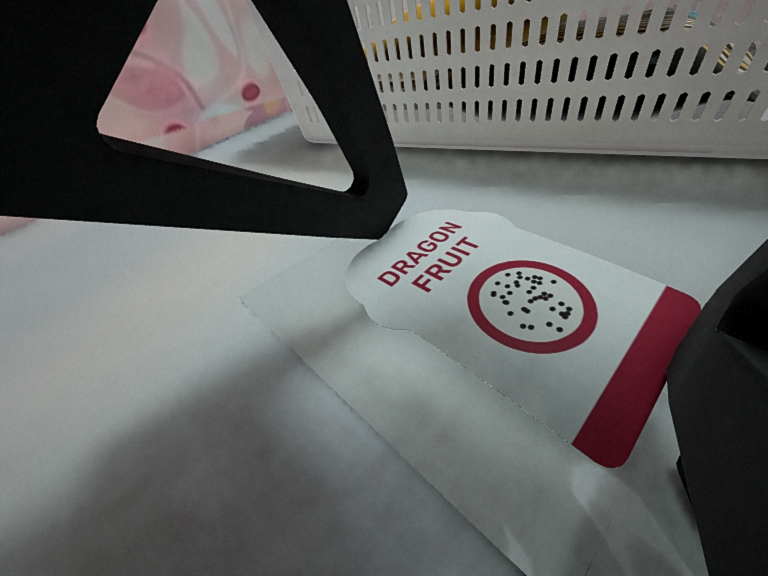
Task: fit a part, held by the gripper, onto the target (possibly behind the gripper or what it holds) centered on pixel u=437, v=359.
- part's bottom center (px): (486, 287)
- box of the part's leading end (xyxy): [327, 202, 705, 480]
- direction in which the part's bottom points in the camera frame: [0.17, 0.68, 0.71]
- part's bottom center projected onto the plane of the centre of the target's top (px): (480, 348)
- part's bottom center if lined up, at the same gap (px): (434, 300)
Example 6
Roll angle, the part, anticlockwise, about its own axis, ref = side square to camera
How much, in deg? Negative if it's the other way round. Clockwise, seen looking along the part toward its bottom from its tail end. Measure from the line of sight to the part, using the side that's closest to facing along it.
-30.1
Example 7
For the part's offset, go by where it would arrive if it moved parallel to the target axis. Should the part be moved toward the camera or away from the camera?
toward the camera
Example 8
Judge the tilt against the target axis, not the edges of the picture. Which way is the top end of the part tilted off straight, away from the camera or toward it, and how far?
Toward the camera, 6.6 degrees
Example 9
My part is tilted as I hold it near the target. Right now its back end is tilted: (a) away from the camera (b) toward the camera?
b
